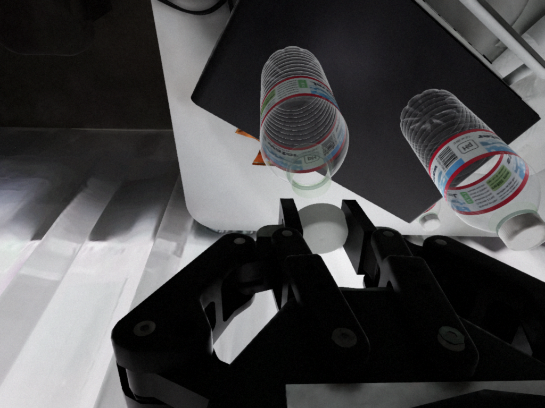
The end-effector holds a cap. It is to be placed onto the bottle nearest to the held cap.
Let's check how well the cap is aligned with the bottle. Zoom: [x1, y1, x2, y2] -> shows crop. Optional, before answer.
[230, 120, 390, 280]
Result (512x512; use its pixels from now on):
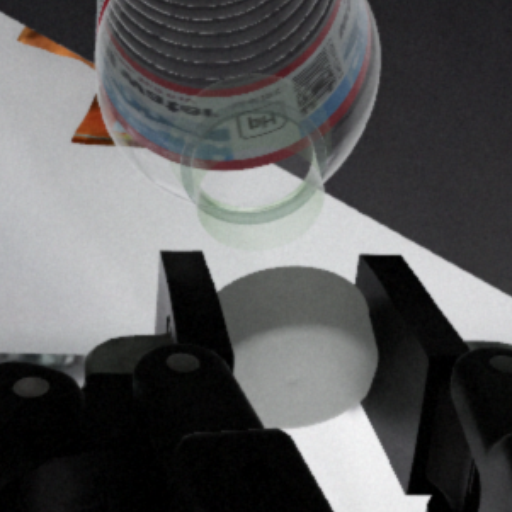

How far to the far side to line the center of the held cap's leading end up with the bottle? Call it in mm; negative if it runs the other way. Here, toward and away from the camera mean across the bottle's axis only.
0.3

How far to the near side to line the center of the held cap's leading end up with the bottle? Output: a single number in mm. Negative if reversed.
-0.3

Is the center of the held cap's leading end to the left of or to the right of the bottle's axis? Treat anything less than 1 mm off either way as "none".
none

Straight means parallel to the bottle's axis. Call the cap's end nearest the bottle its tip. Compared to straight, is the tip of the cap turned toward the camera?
Yes

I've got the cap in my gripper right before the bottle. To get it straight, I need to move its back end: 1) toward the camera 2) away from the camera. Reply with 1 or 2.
1

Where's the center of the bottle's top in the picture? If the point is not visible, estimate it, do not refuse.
(253, 167)

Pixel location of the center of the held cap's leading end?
(282, 326)

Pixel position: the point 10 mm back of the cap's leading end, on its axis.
(290, 375)

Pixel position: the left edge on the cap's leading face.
(197, 340)

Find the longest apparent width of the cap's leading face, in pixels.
174 px

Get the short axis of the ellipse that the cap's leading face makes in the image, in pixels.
111 px

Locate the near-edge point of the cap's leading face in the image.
(271, 267)

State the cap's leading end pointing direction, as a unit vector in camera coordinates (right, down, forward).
[-0.04, -0.71, 0.70]

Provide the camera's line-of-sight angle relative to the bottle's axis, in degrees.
35°

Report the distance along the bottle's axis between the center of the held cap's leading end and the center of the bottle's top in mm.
45.3 mm

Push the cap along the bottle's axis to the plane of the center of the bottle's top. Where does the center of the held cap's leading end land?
(254, 166)
